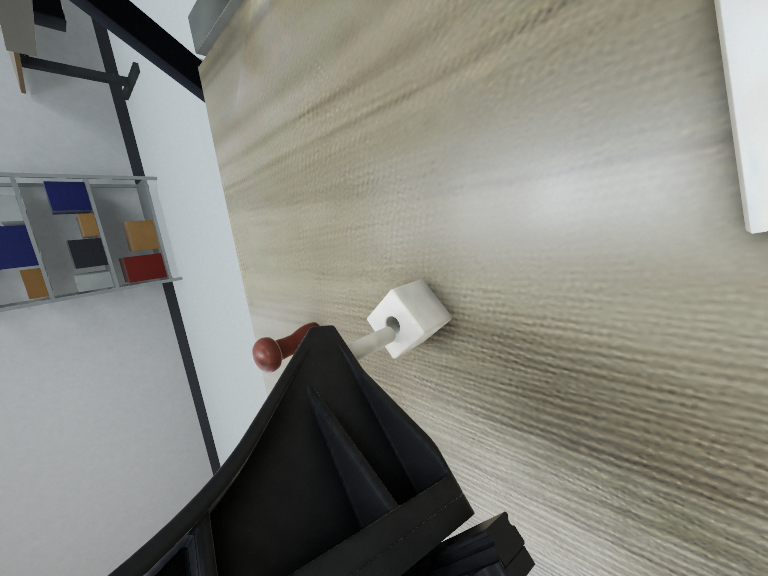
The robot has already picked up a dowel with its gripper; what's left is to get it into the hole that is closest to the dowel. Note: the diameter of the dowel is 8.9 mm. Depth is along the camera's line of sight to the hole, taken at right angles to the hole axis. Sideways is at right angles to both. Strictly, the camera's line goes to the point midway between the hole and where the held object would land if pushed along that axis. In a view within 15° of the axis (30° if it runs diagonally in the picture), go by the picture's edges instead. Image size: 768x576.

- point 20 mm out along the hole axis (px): (365, 338)
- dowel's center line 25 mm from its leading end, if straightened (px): (354, 351)
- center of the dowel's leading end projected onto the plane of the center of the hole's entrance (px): (392, 332)
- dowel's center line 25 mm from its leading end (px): (358, 350)
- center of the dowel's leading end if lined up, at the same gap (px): (388, 327)
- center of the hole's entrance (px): (392, 325)
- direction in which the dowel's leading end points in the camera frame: [0.61, -0.18, 0.77]
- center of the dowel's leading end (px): (389, 334)
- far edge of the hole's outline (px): (386, 328)
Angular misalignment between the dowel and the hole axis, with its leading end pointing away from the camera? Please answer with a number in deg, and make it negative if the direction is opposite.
+6
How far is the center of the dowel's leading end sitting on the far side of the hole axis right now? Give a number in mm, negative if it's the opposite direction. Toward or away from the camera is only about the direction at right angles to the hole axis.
+2.2
